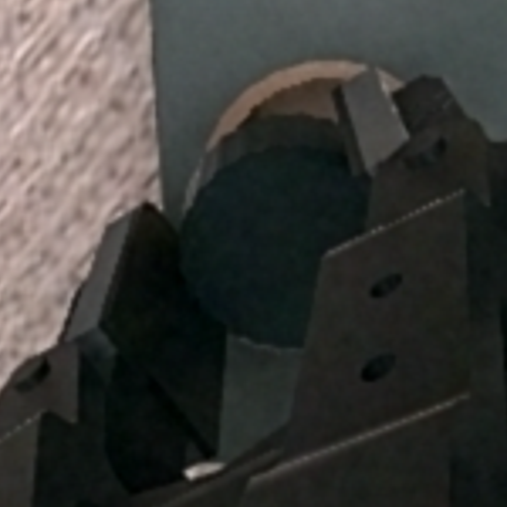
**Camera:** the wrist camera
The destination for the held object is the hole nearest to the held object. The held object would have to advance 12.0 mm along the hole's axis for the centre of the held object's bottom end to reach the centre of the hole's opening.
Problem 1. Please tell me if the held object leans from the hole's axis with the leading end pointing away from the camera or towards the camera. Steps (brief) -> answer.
If it were straight, the held object would be seen about 18° from end-on
It's seen about 22° from end-on
Its tail end leans 22 - 18 = 4° away from the camera, so its leading end points towards the camera
Final answer: Towards
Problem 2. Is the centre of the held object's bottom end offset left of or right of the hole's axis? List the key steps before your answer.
Leading end at (291, 214), hole at (329, 189)
Gap along the axis ≈ 12.0 mm
Pushed straight in, it lands at (290, 191)
Its miss has a component of 39.2 px left
Scale that way ≈ 6.29 px/mm
Offset = 39.2 / 6.29 = 6.2 mm
Final answer: Left
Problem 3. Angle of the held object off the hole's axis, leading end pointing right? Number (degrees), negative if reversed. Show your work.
Leading end at (291, 214)
10 mm back along its center line: (292, 242)
If it were straight, that would be at (292, 236)
The difference has a component of 1.1 px left
At about 7.24 px/mm, that's 1.1 / 7.24 = 0.2 mm
Its tail end leans asin(0.2 / 10) = 1° that way, so its leading end points right
Final answer: 1
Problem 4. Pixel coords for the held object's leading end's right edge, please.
(398, 203)
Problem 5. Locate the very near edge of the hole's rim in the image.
(317, 78)
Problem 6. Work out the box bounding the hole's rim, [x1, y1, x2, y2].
[217, 78, 440, 293]
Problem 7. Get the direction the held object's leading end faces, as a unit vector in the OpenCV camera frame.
[0.00, -0.36, 0.93]
